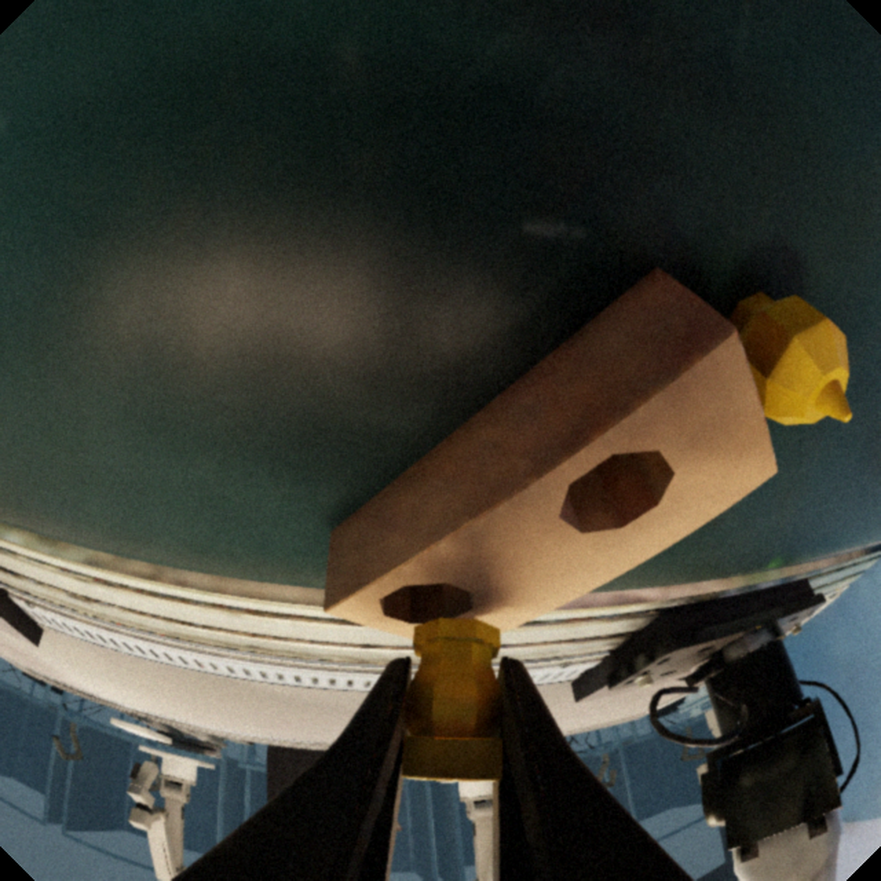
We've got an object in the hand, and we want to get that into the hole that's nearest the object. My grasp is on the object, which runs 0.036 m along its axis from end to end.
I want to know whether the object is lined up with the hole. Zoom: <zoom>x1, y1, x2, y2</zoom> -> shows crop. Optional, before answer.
<zoom>300, 470, 590, 760</zoom>
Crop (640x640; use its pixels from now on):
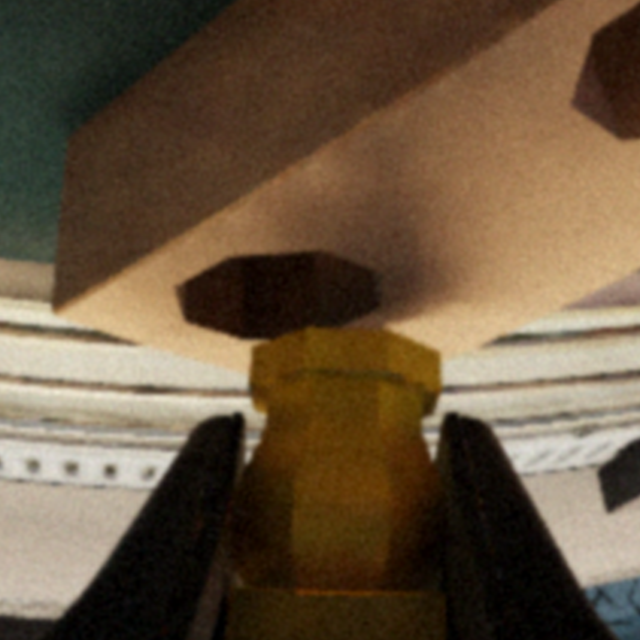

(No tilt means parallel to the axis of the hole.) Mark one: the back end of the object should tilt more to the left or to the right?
right

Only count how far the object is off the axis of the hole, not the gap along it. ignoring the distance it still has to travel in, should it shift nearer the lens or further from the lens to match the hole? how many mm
nearer the lens, 3 mm
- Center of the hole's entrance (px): (280, 300)
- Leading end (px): (345, 362)
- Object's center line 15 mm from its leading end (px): (340, 491)
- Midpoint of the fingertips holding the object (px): (341, 463)
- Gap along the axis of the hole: 7 mm
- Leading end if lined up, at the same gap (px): (284, 356)
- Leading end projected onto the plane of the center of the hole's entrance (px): (339, 308)
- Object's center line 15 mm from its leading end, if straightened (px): (359, 491)
